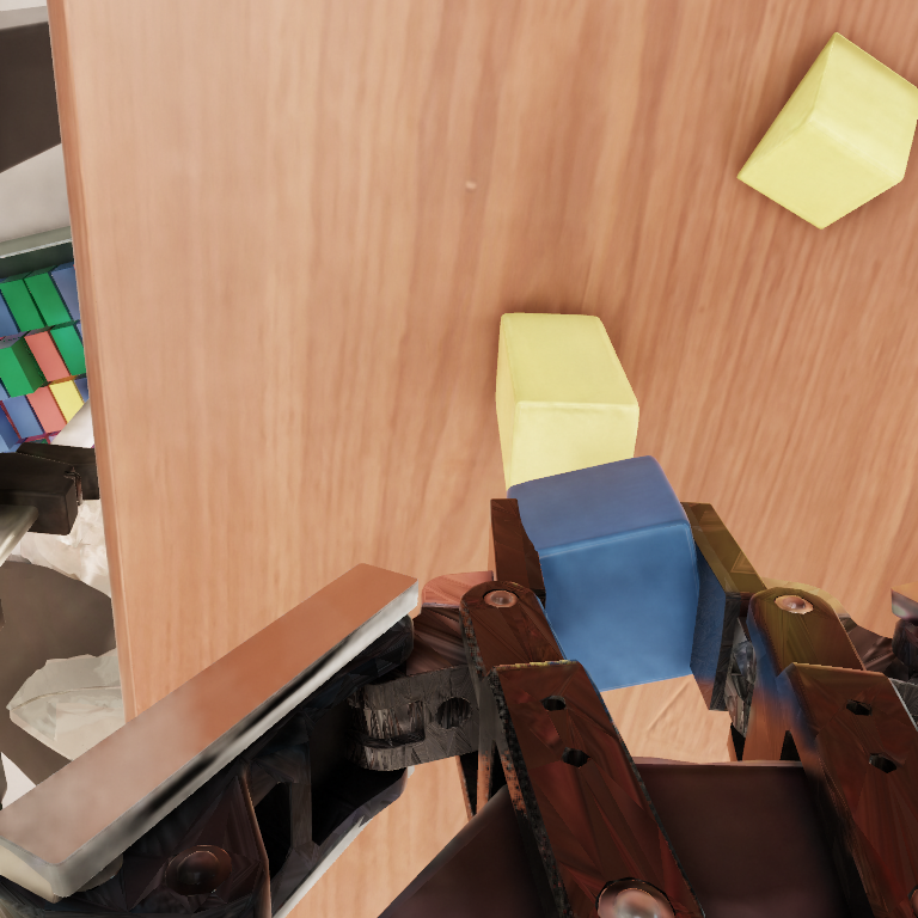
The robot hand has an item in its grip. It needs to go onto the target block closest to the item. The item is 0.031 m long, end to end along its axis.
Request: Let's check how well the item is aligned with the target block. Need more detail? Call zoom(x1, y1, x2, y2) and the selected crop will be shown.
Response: zoom(330, 290, 810, 770)
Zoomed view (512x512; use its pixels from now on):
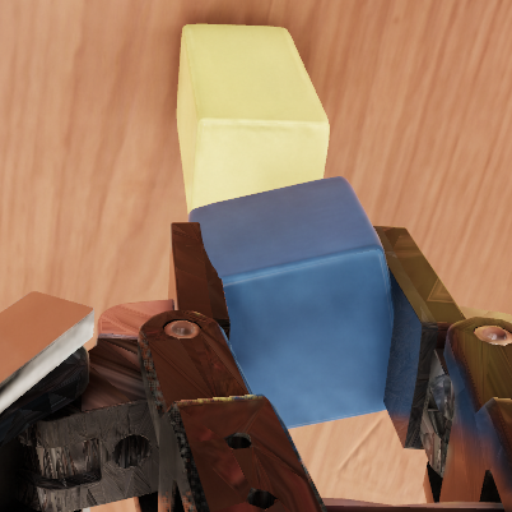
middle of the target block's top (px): [258, 181]
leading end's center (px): [278, 260]
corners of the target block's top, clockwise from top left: [197, 119], [333, 123], [315, 238], [188, 235]
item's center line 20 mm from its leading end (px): [294, 315]
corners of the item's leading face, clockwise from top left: [183, 205], [346, 170], [369, 313], [216, 343]
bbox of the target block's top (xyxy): [188, 119, 333, 238]
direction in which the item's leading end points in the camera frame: [0.01, -0.38, 0.93]
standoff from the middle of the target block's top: 34.1 mm
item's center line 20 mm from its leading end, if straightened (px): [296, 327]
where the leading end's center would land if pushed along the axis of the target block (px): [255, 172]
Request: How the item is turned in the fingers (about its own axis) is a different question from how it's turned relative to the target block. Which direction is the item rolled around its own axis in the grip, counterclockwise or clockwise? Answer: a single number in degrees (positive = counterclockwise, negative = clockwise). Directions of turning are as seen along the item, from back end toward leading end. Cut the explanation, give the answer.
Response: +15
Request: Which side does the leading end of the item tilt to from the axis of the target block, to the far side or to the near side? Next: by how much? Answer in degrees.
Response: far side, 8°
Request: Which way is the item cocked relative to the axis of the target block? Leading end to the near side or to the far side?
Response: far side
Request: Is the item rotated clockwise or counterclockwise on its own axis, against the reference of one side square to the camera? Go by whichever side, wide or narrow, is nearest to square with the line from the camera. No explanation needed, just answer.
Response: clockwise
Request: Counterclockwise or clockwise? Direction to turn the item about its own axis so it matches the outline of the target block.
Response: clockwise
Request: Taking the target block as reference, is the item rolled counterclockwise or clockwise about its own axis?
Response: counterclockwise
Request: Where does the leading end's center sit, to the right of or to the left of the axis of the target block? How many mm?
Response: left, 0.1 mm
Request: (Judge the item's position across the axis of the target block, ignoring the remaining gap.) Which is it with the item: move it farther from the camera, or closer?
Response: Move it farther from the camera, 2.4 mm.
